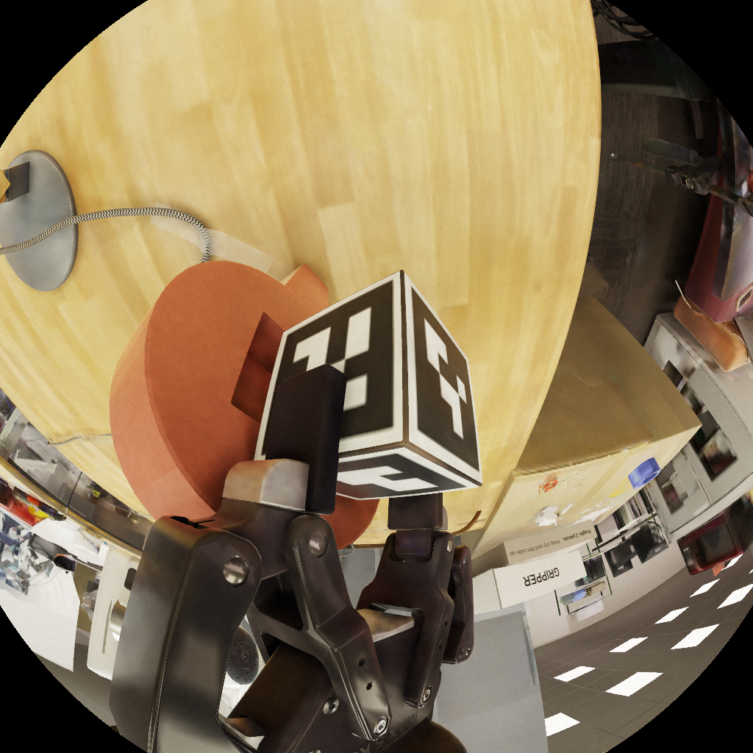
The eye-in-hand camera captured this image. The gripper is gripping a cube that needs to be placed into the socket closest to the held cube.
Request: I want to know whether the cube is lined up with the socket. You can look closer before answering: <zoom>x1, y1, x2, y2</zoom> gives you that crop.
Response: <zoom>90, 230, 470, 610</zoom>
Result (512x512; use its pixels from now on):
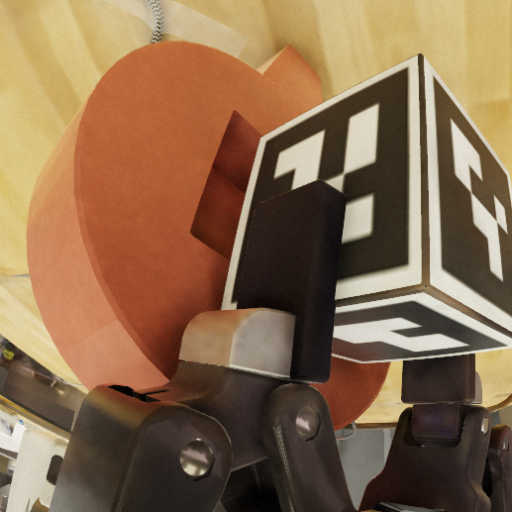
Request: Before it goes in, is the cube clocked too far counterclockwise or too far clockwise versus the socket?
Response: counterclockwise
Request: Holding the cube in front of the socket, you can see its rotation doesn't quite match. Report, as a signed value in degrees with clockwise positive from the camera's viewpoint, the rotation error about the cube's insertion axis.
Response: -8 degrees
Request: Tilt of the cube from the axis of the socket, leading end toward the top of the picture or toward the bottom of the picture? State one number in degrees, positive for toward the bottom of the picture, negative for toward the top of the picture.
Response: -8
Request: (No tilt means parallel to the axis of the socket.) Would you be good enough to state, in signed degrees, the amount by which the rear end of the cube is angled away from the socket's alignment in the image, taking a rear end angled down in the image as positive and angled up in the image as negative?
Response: +8°
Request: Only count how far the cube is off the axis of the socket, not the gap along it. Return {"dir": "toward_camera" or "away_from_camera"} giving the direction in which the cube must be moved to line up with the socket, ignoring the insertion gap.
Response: {"dir": "away_from_camera"}
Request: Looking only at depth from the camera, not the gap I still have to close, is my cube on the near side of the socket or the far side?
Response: It's on the near side.
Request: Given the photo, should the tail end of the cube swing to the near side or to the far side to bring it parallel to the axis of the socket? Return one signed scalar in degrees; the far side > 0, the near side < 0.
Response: 11
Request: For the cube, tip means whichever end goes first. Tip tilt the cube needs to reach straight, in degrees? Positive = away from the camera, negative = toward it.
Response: -11°
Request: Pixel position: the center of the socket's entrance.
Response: [279, 214]
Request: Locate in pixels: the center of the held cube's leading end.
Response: [310, 257]
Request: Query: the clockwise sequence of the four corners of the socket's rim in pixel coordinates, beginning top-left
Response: [234, 108], [334, 202], [334, 326], [189, 233]
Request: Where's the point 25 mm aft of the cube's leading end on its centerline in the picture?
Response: [376, 239]
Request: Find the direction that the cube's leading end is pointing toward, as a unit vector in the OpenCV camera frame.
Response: [-0.82, 0.28, 0.50]
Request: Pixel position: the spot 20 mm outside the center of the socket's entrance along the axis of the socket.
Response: [325, 186]
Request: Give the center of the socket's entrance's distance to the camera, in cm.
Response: 13.8 cm
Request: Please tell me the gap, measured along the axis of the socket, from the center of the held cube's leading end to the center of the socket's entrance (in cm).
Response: 0.79 cm
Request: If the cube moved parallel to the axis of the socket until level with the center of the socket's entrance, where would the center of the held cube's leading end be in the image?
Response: [291, 266]
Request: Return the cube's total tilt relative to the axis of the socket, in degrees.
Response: 14 degrees
